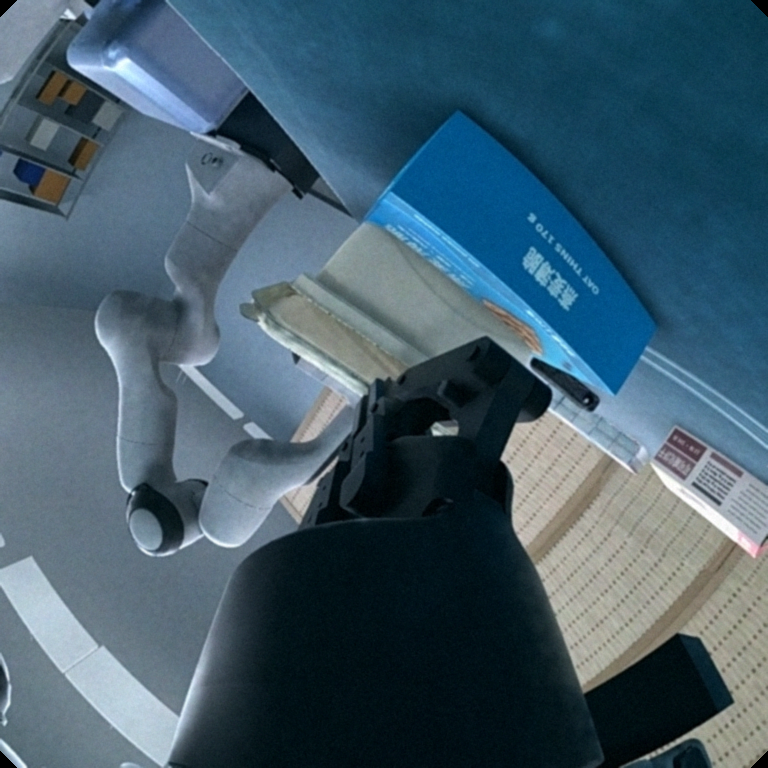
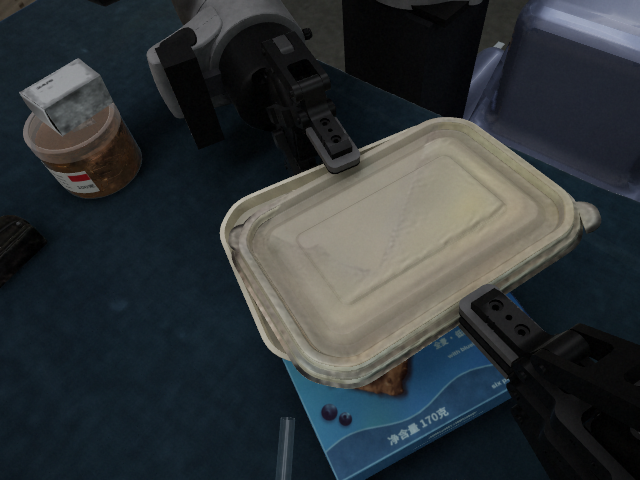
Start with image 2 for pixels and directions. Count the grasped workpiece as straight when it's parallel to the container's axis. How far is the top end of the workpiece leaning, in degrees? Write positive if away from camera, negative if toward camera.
+4°
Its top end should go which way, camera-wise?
Toward the camera.
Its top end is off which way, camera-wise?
Away from the camera.
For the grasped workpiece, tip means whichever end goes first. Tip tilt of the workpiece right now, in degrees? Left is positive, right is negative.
-4°
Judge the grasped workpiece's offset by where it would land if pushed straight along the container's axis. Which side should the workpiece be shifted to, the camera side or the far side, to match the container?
The far side, 8 mm.
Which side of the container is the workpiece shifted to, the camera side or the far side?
The camera side, 8 mm.
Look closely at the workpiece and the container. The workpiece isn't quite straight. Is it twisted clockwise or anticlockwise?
anticlockwise
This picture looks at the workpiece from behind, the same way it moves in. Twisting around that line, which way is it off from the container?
Counterclockwise.
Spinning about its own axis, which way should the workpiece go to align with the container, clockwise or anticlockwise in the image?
It should go clockwise.
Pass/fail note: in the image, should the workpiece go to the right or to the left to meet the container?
To the left
